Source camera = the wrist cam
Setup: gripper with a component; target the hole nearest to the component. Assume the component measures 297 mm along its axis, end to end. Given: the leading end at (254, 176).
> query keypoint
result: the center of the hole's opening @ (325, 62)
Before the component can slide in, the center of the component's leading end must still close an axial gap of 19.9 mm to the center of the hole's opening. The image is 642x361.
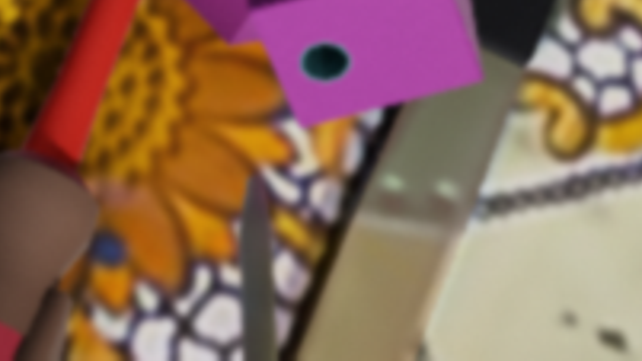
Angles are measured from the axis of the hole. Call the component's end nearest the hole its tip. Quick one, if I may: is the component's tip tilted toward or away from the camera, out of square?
Away
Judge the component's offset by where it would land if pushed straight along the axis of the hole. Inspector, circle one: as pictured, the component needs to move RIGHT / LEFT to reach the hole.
Right
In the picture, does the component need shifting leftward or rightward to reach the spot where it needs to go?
It needs shifting rightward.
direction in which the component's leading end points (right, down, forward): [0.00, -0.42, 0.91]
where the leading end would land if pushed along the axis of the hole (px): (248, 66)
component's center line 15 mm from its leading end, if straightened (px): (259, 268)
